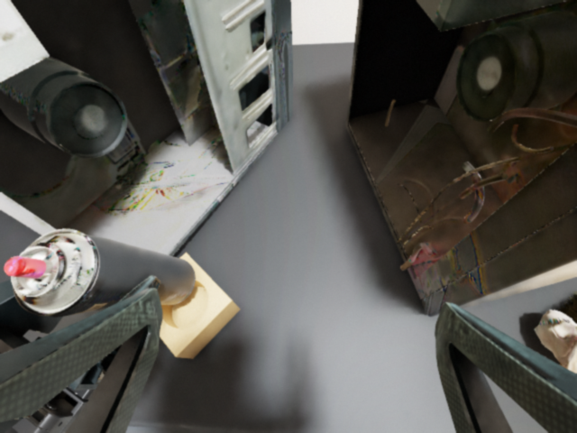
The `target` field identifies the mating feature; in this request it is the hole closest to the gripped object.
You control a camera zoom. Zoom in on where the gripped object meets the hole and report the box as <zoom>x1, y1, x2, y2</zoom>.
<zoom>10, 180, 230, 400</zoom>
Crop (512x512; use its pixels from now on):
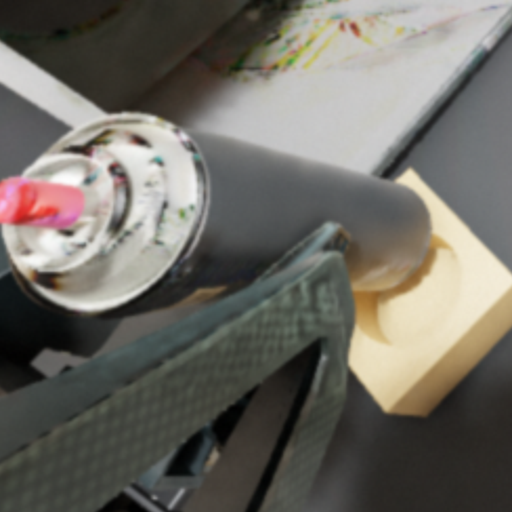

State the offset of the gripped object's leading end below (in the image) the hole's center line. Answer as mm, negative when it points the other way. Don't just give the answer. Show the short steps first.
Leading end at (380, 235), hole at (405, 285)
Gap along the axis ≈ 7.1 mm
Pushed straight in, it lands at (385, 238)
Its miss has a component of 47.8 px toward the top of the picture
Scale that way ≈ 2.07 px/mm
Offset = 47.8 / 2.07 = 23.1 mm
Answer: -23.1

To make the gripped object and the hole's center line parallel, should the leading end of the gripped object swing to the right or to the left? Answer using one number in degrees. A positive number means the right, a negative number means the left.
-2

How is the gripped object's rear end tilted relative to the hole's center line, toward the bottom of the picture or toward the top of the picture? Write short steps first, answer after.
Leading end at (380, 235)
50 mm back along its center line: (327, 231)
If it were straight, that would be at (335, 203)
The difference has a component of 27.5 px toward the bottom of the picture
At about 2.37 px/mm, that's 27.5 / 2.37 = 11.6 mm
Its rear end leans asin(11.6 / 50) = 13° that way, so its leading end points toward the top of the picture
Answer: Down
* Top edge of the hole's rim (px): (415, 230)
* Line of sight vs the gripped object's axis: 25°
